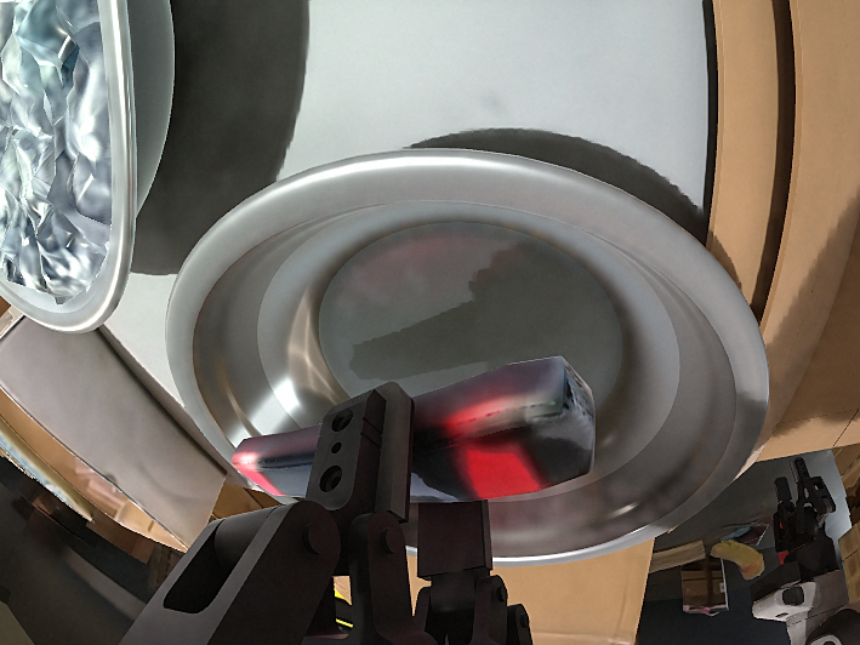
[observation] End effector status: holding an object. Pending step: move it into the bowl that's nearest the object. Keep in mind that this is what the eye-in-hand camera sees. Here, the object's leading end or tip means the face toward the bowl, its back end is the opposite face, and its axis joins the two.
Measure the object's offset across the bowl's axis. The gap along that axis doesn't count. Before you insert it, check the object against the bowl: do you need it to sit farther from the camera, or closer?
Farther
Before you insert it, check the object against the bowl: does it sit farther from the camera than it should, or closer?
Closer
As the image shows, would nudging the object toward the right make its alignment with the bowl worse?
No
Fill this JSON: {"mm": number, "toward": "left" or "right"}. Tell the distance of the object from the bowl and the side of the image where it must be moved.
{"mm": 24.2, "toward": "right"}
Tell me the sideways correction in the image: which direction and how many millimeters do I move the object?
Right, 24.2 mm
